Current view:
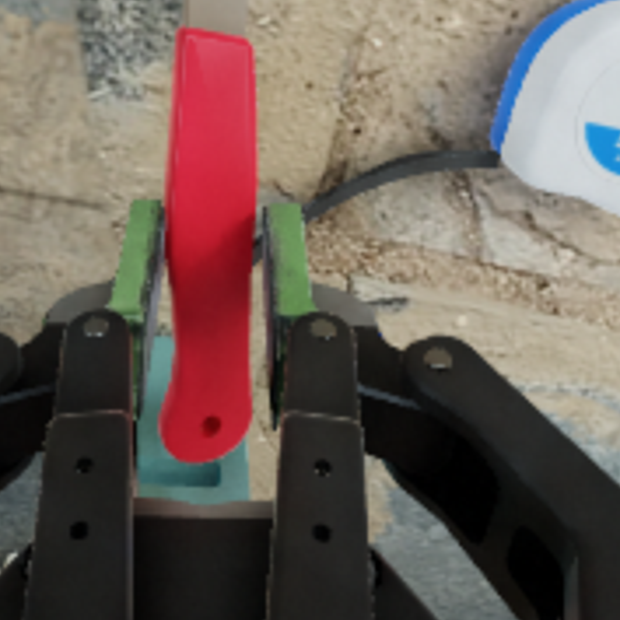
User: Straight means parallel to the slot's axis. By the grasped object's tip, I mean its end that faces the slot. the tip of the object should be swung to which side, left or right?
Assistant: left
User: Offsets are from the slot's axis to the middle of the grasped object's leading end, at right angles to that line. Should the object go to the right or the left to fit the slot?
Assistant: It should go to the left.
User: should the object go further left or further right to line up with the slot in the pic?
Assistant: further left
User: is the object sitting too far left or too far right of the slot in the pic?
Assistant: too far right
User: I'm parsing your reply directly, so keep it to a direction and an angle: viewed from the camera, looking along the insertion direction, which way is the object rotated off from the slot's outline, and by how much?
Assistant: counterclockwise 19°
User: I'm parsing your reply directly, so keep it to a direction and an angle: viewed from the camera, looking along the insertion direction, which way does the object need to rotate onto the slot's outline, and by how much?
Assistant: clockwise 19°
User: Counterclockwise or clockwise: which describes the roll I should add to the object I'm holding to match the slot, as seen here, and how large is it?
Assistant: Clockwise, 19°.
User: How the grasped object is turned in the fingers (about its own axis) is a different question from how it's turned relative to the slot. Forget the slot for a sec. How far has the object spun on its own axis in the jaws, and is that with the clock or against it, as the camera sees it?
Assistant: 20 degrees against the clock
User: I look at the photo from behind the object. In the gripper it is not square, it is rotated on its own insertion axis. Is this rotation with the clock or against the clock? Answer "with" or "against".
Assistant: against
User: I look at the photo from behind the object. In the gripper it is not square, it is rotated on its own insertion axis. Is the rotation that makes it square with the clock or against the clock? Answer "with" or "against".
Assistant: with
